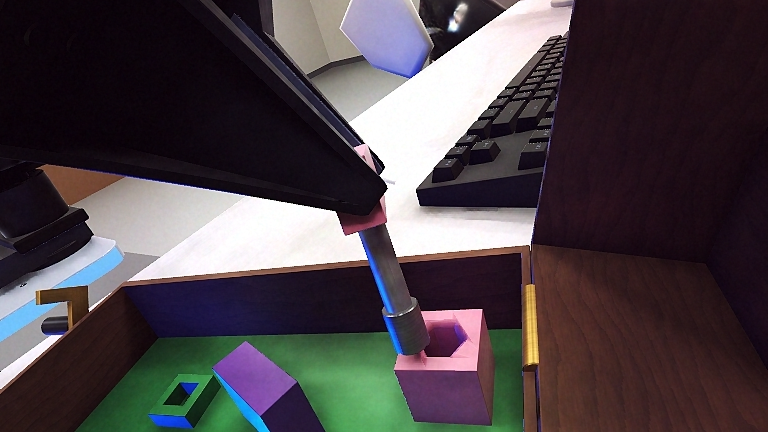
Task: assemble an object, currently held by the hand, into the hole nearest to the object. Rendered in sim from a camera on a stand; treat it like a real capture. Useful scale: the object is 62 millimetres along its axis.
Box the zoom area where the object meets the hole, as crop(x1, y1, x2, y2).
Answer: crop(340, 220, 550, 430)
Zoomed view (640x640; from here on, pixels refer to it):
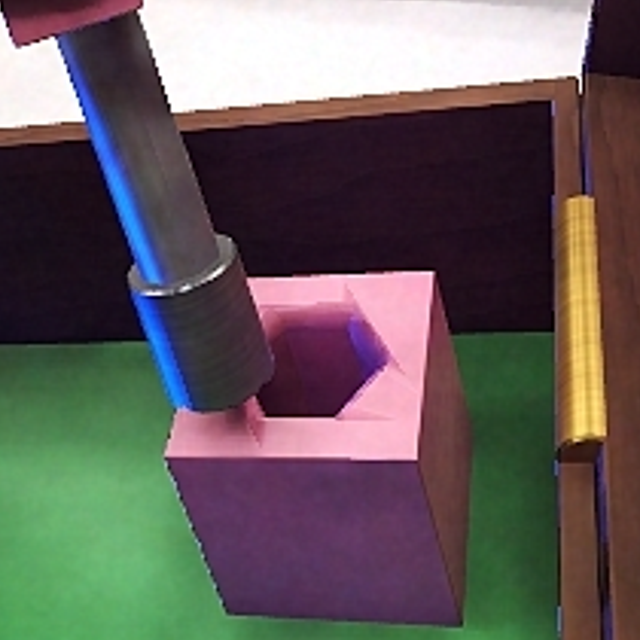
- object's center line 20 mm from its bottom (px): [161, 208]
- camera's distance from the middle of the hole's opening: 14.7 cm
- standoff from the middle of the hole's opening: 4.9 mm
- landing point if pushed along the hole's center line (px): [234, 413]
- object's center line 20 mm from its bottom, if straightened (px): [168, 230]
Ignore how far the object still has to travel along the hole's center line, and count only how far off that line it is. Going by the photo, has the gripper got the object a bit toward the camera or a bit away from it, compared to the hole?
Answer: A bit toward the camera, 4.2 mm.
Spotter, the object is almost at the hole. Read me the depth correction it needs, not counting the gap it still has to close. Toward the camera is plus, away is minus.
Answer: -4.2 mm
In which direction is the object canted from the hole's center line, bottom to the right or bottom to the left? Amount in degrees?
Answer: right, 0.3 deg
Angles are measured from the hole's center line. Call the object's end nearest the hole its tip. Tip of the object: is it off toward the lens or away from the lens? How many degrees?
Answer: Toward the lens, 12.5°
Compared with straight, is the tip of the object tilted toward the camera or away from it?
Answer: The tip is tilted 12.5° toward the camera.
